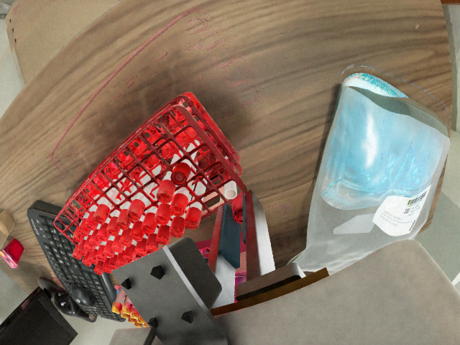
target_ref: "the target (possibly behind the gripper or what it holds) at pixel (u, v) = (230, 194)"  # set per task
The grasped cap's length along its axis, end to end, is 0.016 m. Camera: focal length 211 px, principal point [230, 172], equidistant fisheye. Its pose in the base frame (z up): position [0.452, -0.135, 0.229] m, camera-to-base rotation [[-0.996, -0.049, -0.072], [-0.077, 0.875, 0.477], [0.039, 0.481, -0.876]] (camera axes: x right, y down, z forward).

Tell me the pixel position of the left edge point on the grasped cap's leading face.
[232, 204]
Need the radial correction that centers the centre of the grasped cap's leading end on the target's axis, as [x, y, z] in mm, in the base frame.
[7.7, -0.3, 0.0]
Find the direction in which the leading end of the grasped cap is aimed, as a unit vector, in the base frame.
[-0.01, -0.03, -1.00]
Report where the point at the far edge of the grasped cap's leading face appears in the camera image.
[241, 210]
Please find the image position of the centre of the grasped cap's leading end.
[240, 203]
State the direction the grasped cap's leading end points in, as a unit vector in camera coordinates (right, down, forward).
[-0.03, -0.51, 0.86]
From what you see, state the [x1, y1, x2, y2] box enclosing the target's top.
[224, 188, 237, 199]
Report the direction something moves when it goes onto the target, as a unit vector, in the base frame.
[0.00, 0.00, -1.00]
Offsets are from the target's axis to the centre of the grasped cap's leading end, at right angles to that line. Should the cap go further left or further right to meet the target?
left
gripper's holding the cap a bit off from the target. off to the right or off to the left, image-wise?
to the right
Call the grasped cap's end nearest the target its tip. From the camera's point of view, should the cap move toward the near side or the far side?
Toward the near side.
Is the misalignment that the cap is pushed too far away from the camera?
Yes
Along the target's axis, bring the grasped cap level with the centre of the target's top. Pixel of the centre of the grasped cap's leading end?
[239, 194]
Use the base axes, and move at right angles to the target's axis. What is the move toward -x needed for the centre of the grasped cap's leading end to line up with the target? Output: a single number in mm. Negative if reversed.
-7.7
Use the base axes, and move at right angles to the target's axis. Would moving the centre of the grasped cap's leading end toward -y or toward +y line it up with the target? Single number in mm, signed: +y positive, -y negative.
-0.3
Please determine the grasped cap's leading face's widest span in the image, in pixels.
18
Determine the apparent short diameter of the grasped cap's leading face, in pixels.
13
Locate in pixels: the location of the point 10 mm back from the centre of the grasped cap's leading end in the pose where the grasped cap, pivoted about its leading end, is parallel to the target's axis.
[241, 211]
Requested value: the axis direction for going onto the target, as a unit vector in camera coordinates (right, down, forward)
[-0.04, -0.48, 0.88]
